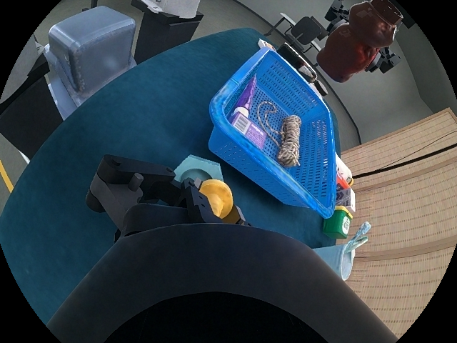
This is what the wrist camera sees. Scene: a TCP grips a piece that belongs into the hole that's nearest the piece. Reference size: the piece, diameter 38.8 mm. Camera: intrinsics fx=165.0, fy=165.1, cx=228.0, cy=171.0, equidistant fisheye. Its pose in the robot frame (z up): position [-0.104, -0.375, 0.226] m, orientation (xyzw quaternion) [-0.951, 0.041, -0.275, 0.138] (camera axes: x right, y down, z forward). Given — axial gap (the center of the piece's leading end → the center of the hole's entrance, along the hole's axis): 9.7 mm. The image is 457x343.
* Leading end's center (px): [213, 196]
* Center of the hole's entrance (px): [195, 187]
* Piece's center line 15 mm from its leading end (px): [212, 202]
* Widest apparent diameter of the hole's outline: 38 px
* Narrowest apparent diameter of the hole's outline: 35 px
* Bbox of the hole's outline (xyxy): [177, 168, 214, 204]
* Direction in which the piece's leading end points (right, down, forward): [-0.03, -0.21, 0.98]
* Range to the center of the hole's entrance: 18.2 cm
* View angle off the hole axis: 21°
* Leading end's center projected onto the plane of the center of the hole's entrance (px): [213, 193]
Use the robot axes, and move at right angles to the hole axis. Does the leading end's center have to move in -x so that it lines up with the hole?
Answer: Yes
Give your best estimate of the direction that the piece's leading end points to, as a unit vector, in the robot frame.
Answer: [0.49, 0.44, -0.75]
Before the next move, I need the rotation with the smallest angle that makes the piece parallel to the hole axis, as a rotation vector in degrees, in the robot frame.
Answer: [1, -1, 0]
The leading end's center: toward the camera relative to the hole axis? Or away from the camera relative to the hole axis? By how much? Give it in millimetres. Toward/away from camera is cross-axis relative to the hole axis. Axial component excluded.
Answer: 0 mm
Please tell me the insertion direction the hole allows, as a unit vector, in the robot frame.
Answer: [0.50, 0.46, -0.74]
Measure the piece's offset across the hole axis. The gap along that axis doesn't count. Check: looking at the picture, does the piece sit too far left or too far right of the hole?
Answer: Too far right
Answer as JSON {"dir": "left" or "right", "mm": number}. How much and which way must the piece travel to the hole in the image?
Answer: {"dir": "left", "mm": 21}
